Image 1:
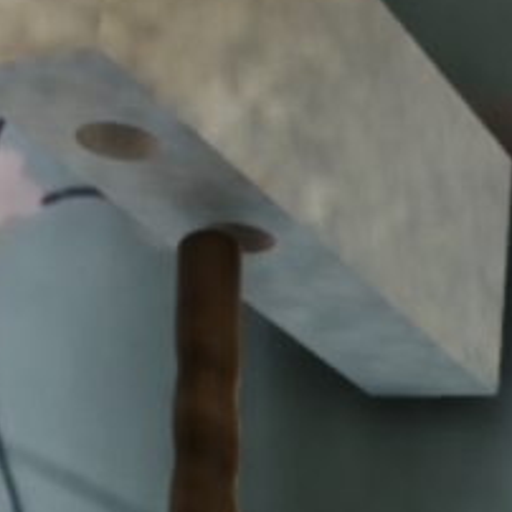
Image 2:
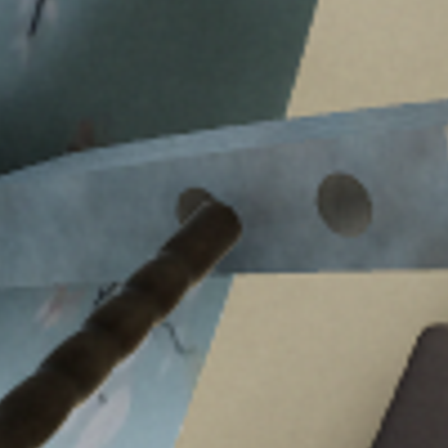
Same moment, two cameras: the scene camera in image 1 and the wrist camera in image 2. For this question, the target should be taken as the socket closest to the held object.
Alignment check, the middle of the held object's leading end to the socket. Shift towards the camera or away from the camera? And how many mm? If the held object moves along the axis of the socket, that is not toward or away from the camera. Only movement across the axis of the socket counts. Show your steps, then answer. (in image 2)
Image 2: leading end at (221, 221), socket at (200, 216)
Image 1: leading end at (209, 243), socket at (236, 238)
Let g be the gap along the axis, d the offset away from image 2's camera, and s the offset downward in image 2
s ≈ 2.0 mm
In image 2 it looks -2.8 mm out along the axis: 0.63 g + 0.77 d - 0.01 s = -2.8
In image 1 it looks 1.1 mm out along the axis: 0.93 g + 0.27 d - 0.26 s = 1.1
Solving: g = 3.7 mm, d = -6.6 mm
Final answer: away, 6.6 mm

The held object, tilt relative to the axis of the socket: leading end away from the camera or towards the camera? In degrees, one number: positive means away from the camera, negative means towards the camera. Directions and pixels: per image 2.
+5

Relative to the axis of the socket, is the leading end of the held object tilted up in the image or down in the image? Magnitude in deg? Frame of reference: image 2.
up, 13 degrees

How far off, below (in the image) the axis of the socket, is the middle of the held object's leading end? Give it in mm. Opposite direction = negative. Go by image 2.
+2.0
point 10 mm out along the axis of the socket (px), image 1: (226, 314)
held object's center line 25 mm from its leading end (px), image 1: (204, 434)
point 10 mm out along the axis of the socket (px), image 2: (163, 231)
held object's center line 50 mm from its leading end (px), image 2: (59, 384)
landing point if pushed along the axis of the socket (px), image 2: (234, 216)
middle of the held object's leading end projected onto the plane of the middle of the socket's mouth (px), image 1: (213, 215)

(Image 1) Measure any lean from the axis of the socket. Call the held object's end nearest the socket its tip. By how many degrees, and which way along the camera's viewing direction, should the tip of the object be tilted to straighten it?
12° toward the camera

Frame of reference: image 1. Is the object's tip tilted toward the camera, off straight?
No.
